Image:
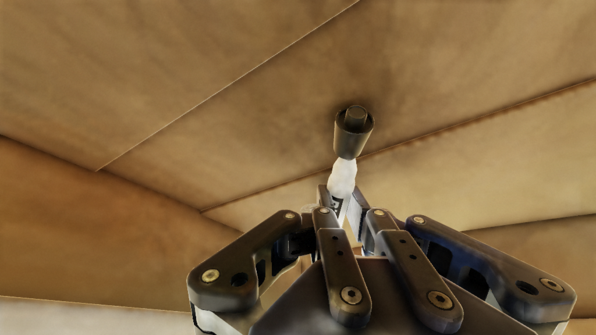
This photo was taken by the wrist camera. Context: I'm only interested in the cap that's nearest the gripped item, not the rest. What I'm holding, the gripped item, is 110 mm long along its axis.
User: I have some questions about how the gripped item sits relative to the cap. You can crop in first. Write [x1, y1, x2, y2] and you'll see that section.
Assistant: [290, 120, 390, 220]
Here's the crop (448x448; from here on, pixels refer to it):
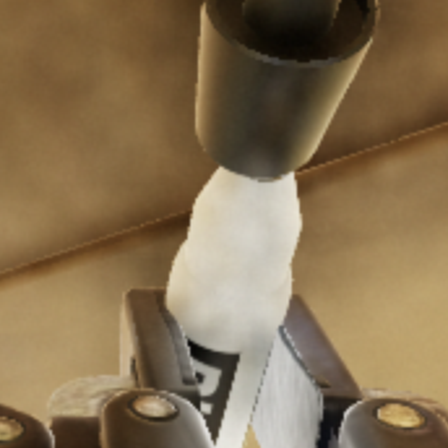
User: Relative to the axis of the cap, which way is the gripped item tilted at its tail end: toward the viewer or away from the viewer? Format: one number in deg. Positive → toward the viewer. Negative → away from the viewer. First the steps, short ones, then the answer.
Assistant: Leading end at (261,160)
50 mm back along its center line: (202,393)
If it were straight, that would be at (208,342)
The difference has a component of 52.8 px toward the viewer
At about 5.44 px/mm, that's 52.8 / 5.44 = 9.7 mm
Its tail end leans asin(9.7 / 50) = 11° that way, so its leading end points away from the viewer
So: +11
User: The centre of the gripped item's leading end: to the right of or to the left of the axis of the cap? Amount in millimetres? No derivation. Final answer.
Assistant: Right, 1.6 mm
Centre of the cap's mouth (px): (256,130)
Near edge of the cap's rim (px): (243,174)
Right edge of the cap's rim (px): (313,145)
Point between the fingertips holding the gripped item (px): (208,349)
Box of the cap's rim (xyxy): [197, 86, 314, 177]
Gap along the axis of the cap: 3.5 mm
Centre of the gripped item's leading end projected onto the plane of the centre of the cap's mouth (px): (265,143)
